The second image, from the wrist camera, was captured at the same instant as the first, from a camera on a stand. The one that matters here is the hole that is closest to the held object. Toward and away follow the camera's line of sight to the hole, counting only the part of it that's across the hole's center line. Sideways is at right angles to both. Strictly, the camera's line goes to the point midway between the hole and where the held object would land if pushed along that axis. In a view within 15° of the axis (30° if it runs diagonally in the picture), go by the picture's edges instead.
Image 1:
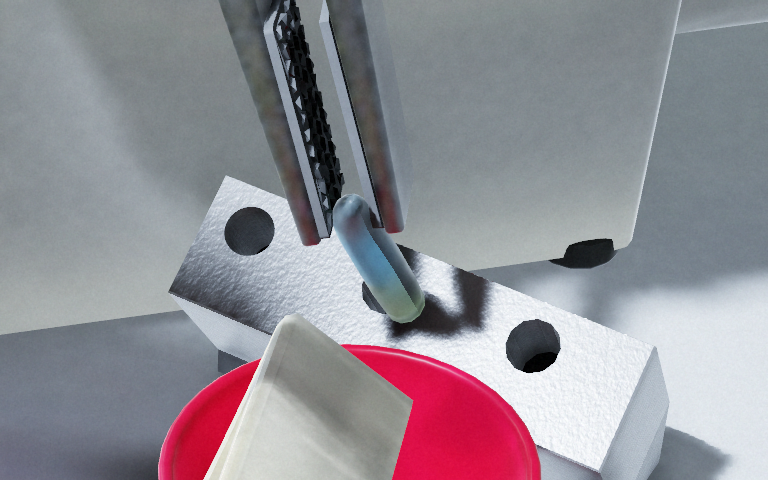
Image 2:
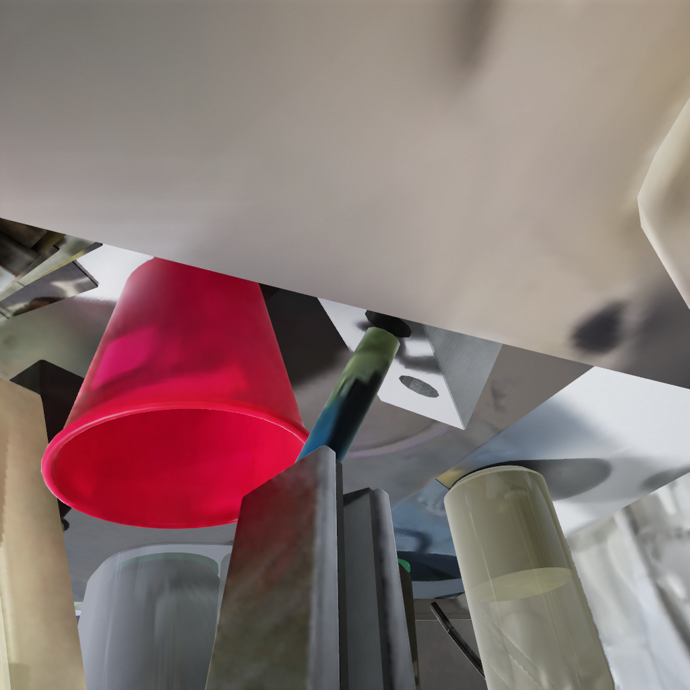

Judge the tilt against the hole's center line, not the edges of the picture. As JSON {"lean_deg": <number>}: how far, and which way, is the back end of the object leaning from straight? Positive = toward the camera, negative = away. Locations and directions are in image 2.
{"lean_deg": 4}
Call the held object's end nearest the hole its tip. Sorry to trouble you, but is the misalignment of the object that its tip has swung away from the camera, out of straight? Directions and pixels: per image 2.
Yes
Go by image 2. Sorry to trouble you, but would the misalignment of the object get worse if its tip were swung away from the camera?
Yes
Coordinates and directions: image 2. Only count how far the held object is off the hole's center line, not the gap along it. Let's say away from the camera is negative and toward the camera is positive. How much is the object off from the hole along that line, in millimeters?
-6.3 mm
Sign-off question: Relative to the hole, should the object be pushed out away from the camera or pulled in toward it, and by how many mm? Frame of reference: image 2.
In toward the camera, 6.3 mm
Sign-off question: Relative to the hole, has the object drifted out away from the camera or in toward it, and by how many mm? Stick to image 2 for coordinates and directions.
Out away from the camera, 6.3 mm
